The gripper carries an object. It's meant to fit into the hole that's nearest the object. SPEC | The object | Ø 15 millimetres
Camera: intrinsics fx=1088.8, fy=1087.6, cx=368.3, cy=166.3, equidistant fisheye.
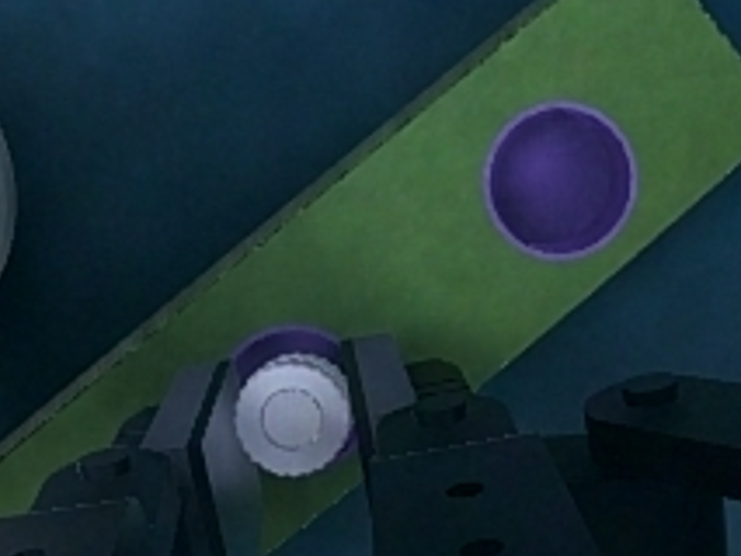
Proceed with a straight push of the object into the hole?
No. Swing the object's tail end 4° to the right and 11° further from the camera, pivoting on its leading end. Then guide it straight in.
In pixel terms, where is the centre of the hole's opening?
(294, 401)
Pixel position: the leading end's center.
(300, 407)
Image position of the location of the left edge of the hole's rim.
(221, 401)
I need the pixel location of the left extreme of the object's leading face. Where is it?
(245, 406)
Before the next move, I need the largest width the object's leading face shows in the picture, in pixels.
111 px
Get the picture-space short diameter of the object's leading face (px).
109 px
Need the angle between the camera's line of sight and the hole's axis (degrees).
15°
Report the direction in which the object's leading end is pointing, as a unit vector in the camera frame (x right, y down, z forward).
[0.00, 0.14, 0.99]
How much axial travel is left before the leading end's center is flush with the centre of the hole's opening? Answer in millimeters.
2 mm
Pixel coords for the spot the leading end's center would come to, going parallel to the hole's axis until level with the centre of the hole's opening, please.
(300, 403)
